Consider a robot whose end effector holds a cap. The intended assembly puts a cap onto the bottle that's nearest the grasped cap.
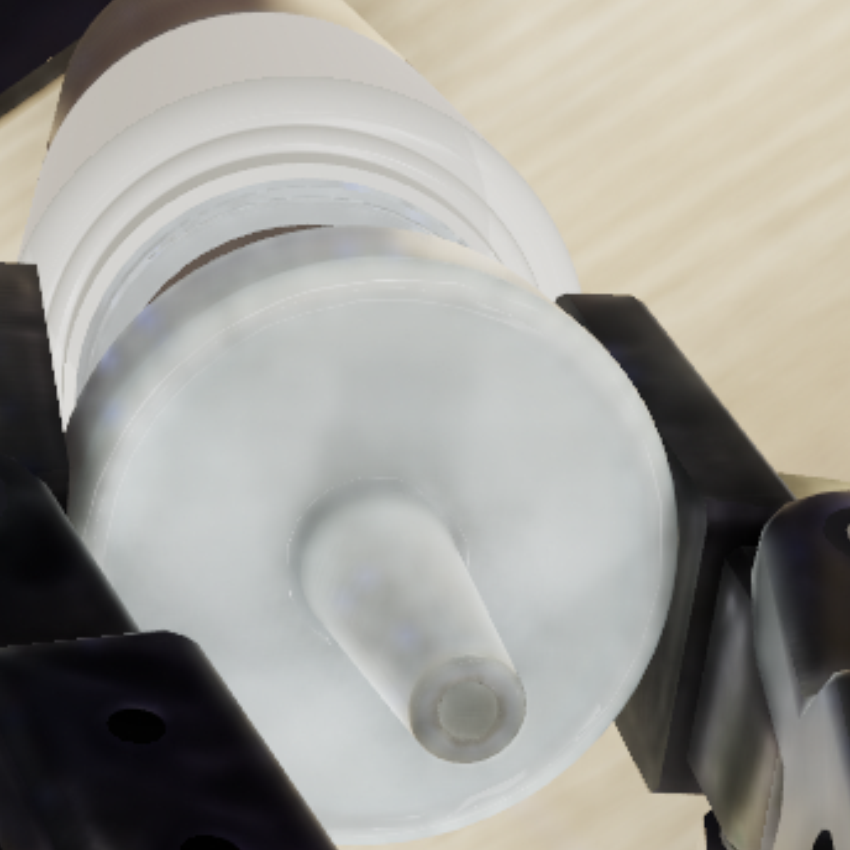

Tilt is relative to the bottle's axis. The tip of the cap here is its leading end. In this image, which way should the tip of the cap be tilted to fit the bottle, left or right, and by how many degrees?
Right, 6.2 degrees

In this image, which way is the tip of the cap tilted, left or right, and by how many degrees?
Left, 6.2 degrees

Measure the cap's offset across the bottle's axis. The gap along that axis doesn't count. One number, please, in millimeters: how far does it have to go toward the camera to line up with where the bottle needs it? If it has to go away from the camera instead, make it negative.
+1.5 mm

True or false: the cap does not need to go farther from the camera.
True

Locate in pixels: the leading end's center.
(342, 511)

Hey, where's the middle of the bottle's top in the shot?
(306, 417)

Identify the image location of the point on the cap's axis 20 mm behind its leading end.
(410, 617)

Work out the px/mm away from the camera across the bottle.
12.6

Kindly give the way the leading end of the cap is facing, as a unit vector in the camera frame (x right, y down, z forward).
[-0.05, -0.19, 0.98]

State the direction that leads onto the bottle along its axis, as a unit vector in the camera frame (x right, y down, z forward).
[0.06, -0.21, 0.98]

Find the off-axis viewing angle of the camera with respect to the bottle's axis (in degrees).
17.2

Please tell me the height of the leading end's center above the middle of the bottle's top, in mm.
18.2

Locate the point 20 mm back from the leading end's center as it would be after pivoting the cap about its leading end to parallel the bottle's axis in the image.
(373, 622)

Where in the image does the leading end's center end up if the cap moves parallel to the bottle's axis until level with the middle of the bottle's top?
(320, 433)
